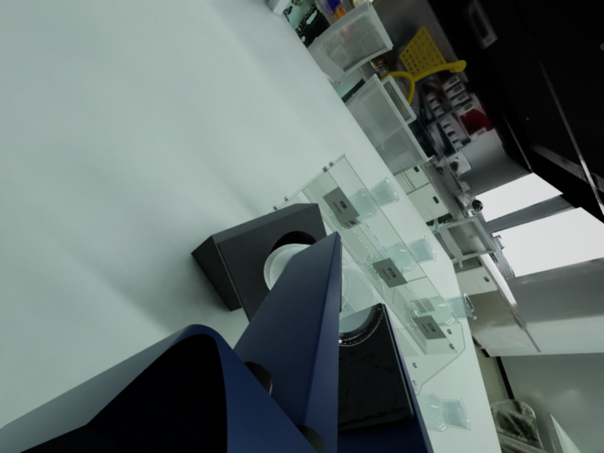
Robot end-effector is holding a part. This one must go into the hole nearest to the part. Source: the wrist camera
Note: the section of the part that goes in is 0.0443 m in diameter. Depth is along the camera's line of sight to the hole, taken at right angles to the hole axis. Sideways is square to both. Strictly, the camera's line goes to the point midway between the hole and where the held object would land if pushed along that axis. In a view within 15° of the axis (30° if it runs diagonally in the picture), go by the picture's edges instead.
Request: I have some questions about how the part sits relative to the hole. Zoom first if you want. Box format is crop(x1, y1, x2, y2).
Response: crop(220, 180, 410, 370)
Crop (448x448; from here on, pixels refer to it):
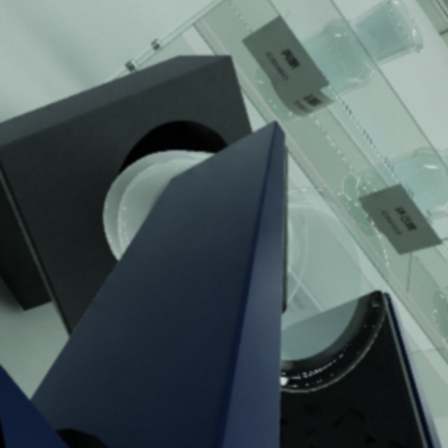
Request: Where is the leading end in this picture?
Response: [166, 214]
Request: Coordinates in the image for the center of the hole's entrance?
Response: [179, 186]
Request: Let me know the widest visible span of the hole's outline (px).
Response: 135 px
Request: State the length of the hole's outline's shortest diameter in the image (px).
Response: 115 px
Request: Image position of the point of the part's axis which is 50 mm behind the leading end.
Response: [223, 244]
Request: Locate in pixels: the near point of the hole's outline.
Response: [127, 154]
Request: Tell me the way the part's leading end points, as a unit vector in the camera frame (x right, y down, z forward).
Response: [-0.33, 0.05, 0.94]
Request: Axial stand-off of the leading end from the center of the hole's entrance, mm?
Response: 5.7 mm
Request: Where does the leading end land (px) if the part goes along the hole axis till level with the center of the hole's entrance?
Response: [160, 210]
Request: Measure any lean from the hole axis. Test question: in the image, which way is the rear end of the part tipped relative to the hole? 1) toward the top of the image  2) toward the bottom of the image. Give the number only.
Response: 1
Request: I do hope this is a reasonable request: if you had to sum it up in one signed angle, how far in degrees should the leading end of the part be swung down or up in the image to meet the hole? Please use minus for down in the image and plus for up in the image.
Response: +2.6°
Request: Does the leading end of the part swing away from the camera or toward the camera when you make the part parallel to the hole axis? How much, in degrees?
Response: toward, 10.9°
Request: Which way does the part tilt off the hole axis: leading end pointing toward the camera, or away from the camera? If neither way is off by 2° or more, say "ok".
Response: away
